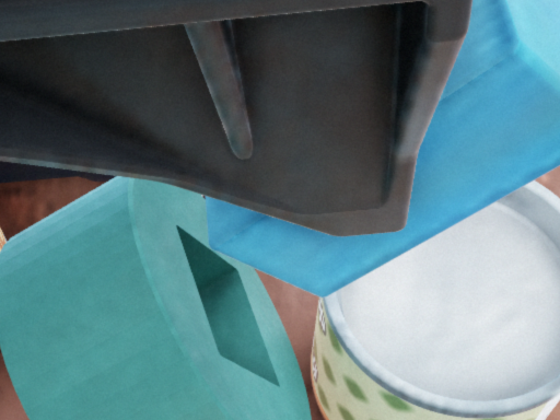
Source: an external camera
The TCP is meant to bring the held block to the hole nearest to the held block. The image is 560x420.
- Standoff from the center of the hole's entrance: 19.9 mm
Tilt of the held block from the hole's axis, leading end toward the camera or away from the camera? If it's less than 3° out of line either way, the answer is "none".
Away
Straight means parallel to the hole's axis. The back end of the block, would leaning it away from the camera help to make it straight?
Yes
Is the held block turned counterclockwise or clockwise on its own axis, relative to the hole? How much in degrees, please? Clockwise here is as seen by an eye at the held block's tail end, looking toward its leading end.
9.8° clockwise
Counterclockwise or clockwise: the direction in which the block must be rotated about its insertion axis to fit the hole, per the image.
counterclockwise
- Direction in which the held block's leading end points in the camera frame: [-0.72, 0.44, 0.54]
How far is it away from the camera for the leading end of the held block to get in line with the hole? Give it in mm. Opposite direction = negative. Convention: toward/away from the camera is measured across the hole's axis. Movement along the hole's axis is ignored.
18.7
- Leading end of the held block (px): (259, 210)
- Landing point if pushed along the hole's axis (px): (170, 258)
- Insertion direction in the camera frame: [-0.86, 0.46, 0.20]
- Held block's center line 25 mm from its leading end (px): (360, 143)
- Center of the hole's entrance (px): (229, 308)
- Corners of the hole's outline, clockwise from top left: (175, 223), (237, 269), (280, 387), (219, 354)
